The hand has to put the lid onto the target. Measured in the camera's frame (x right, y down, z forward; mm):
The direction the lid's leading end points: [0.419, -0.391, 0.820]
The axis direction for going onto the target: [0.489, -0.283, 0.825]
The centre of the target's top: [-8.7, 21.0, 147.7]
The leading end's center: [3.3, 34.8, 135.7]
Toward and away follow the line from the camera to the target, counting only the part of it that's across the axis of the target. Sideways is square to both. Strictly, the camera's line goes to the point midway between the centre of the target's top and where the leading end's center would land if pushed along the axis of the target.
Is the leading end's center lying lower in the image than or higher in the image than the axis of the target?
lower
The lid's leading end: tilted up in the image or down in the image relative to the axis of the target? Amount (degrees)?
up, 7.3 degrees
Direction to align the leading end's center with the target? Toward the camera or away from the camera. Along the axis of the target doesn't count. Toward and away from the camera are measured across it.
away
